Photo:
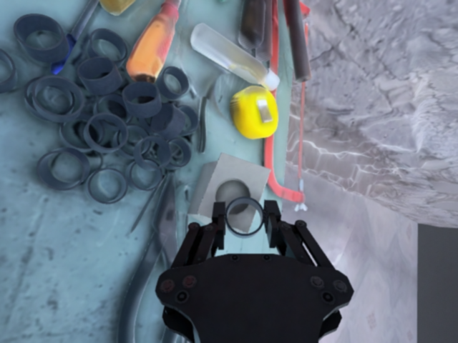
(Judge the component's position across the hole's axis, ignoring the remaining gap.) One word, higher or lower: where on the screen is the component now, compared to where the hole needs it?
lower
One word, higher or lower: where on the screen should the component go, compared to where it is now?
higher
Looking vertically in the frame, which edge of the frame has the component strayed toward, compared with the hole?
The bottom edge
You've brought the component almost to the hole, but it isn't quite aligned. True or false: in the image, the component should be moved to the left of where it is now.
True
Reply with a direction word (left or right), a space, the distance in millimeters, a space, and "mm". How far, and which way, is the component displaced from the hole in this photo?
right 10 mm
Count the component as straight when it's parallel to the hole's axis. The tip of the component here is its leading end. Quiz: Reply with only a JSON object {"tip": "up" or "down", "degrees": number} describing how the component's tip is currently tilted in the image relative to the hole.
{"tip": "down", "degrees": 9.3}
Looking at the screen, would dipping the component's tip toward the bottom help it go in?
No
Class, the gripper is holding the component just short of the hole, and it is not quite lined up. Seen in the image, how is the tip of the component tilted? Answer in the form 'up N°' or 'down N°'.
down 9.3°
